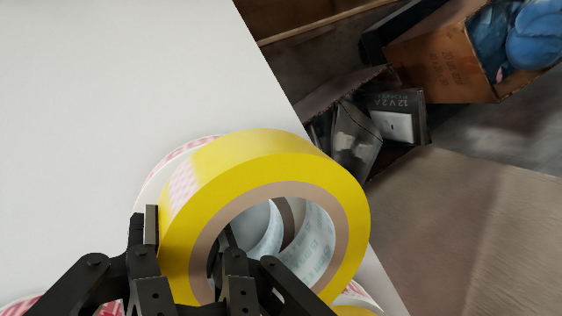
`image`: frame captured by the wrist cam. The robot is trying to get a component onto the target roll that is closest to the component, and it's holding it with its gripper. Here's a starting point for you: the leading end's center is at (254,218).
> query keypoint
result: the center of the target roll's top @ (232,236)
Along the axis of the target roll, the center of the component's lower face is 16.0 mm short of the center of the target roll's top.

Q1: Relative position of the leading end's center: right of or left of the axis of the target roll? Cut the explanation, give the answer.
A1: Right
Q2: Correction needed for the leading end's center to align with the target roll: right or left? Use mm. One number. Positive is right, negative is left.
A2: -18.8
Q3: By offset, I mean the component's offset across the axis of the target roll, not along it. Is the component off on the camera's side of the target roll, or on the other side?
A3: the camera's side
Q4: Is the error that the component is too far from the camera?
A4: No
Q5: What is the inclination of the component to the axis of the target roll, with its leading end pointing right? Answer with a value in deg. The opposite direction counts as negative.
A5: -2
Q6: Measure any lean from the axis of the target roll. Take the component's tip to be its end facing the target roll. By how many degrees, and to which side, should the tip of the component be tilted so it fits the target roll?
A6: 2° to the right
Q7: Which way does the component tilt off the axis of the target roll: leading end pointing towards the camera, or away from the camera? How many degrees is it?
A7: Towards, 13 deg
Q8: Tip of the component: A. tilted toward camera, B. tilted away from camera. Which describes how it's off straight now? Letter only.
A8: A
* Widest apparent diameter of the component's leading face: 193 px
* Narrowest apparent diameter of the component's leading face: 155 px
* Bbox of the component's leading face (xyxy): [153, 128, 336, 294]
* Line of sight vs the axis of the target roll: 25 deg
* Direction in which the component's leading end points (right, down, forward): [-0.36, -0.37, 0.85]
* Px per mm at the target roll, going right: 1.4
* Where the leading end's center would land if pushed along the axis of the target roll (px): (249,210)
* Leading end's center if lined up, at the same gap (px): (235,246)
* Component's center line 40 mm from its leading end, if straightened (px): (267,244)
